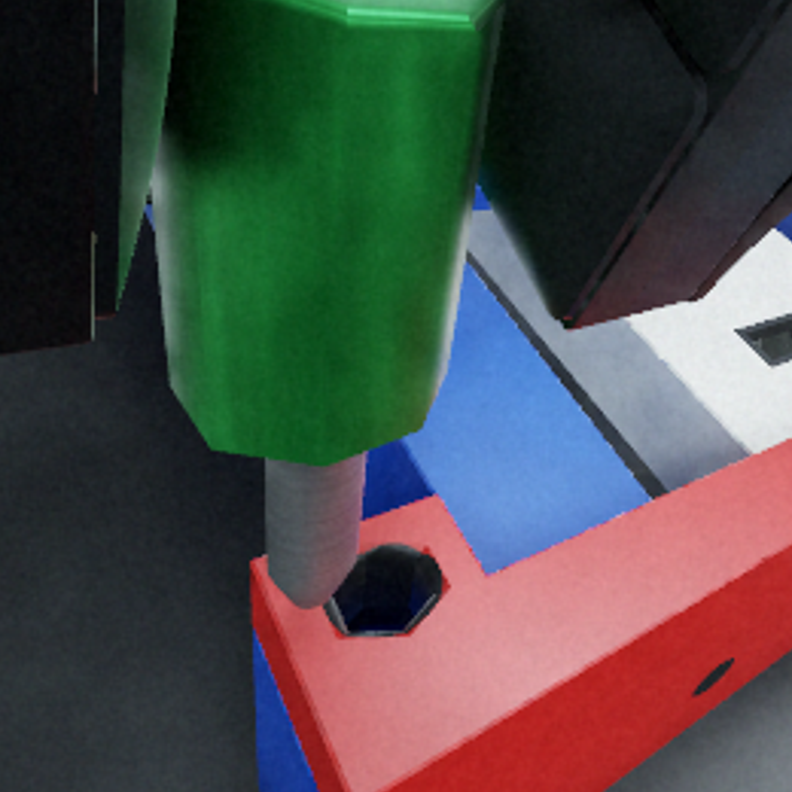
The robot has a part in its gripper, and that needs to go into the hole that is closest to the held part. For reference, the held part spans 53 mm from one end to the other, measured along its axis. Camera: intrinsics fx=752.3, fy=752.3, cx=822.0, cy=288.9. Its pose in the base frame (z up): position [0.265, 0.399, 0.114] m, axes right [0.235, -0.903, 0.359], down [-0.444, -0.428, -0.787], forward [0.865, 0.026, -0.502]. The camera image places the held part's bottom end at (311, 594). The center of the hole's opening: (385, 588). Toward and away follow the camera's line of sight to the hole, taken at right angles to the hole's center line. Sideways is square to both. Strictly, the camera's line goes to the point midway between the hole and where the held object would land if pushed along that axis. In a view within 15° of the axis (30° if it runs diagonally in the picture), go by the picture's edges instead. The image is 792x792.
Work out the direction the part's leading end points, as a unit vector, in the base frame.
[0.00, 0.01, -1.00]

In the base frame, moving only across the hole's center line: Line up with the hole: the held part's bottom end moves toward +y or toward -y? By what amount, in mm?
-y, 3.2 mm

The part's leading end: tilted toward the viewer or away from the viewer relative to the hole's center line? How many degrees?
away, 1°

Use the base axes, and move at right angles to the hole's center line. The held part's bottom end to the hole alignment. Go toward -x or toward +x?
+x

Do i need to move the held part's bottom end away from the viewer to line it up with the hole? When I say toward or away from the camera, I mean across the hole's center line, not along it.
yes

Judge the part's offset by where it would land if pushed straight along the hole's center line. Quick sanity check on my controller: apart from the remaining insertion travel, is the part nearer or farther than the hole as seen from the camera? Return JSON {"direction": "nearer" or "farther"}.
{"direction": "nearer"}

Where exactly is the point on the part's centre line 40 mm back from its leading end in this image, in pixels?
(329, 182)

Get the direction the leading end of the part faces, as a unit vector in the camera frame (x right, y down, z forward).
[-0.37, 0.78, 0.51]

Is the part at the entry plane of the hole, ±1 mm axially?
no

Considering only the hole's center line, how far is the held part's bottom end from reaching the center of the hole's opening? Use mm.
3.0 mm

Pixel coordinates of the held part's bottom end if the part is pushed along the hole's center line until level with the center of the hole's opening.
(311, 615)
